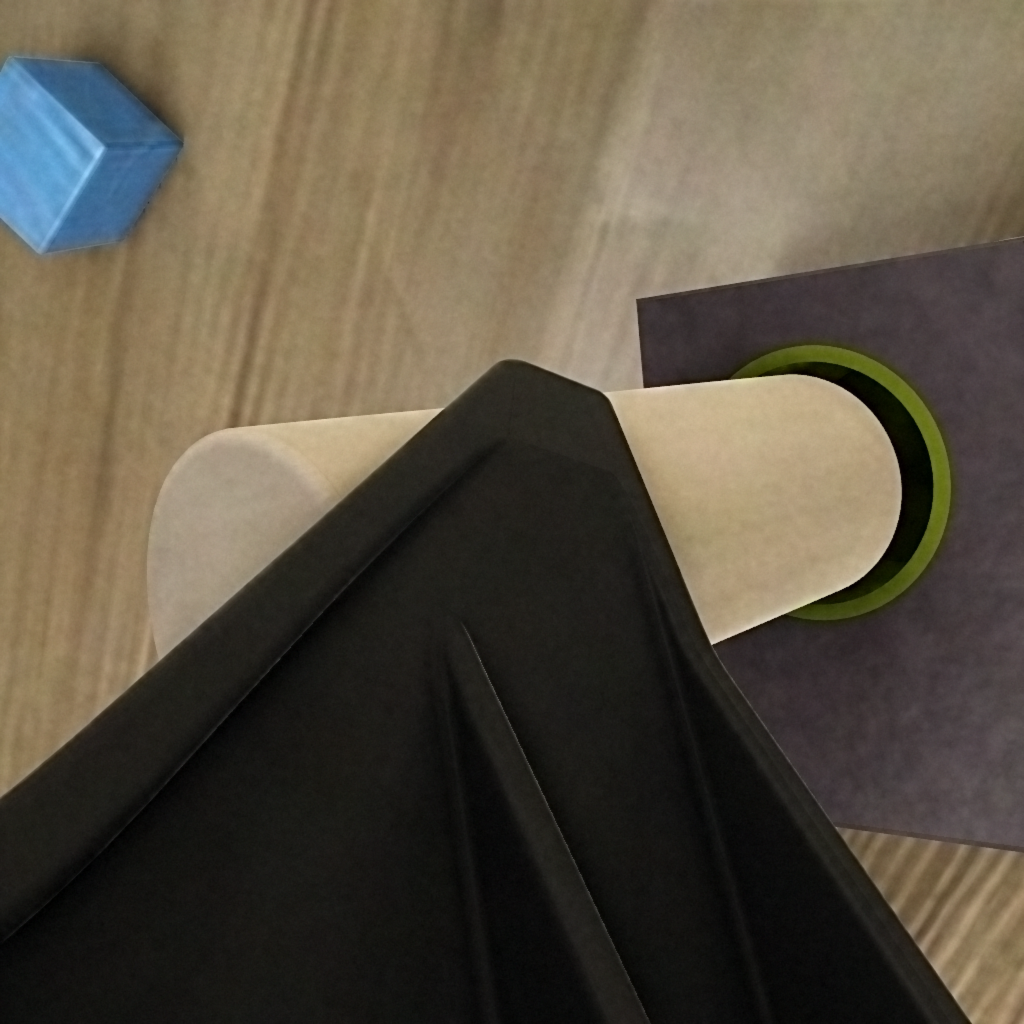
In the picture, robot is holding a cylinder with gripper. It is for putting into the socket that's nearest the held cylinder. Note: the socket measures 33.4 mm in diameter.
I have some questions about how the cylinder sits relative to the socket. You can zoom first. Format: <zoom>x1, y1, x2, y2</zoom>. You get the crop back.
<zoom>540, 290, 990, 740</zoom>
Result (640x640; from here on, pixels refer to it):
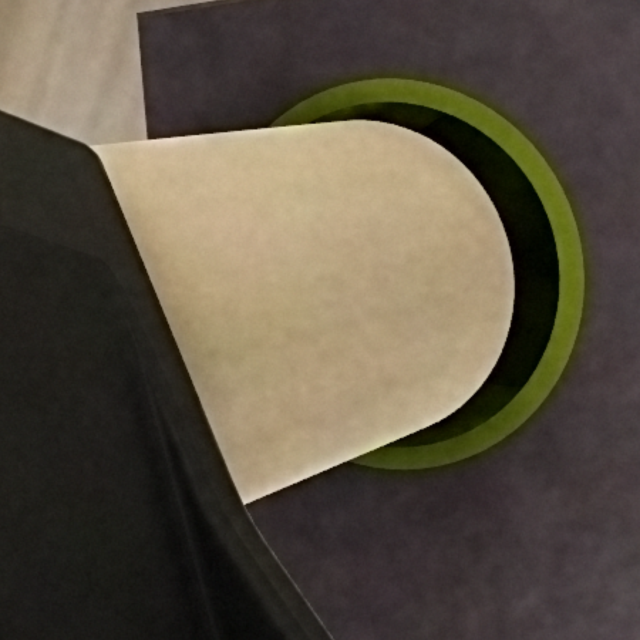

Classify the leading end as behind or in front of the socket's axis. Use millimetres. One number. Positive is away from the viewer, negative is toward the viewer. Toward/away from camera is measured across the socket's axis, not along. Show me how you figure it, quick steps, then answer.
Leading end at (365, 278), socket at (383, 276)
Gap along the axis ≈ 4.1 mm
Pushed straight in, it lands at (381, 274)
Its miss has a component of 1.6 px away from the viewer
Scale that way ≈ 9.96 px/mm
Offset = 1.6 / 9.96 = 0.2 mm
So: 0.2

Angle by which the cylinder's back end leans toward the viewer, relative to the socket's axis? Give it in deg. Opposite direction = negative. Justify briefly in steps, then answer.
Leading end at (365, 278)
20 mm back along its center line: (254, 307)
If it were straight, that would be at (276, 301)
The difference has a component of 22.6 px away from the viewer
At about 10.8 px/mm, that's 22.6 / 10.8 = 2.1 mm
Its back end leans asin(2.1 / 20) = 6° that way, so its leading end points toward the viewer
So: -6

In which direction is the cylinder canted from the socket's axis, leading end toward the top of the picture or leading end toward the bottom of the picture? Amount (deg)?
0°

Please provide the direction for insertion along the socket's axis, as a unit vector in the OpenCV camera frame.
[0.58, -0.12, 0.81]
